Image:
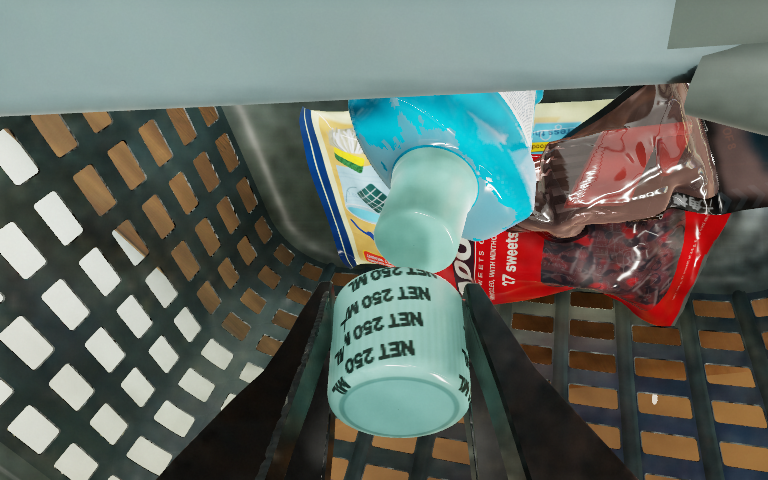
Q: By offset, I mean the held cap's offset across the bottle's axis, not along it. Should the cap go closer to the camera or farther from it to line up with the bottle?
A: Closer
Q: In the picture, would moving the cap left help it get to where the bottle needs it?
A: Yes
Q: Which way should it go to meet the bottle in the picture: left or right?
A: Left
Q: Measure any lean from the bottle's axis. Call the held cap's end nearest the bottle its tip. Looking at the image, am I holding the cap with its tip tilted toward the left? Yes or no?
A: Yes
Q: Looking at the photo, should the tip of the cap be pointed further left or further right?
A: It should be pointed further right.
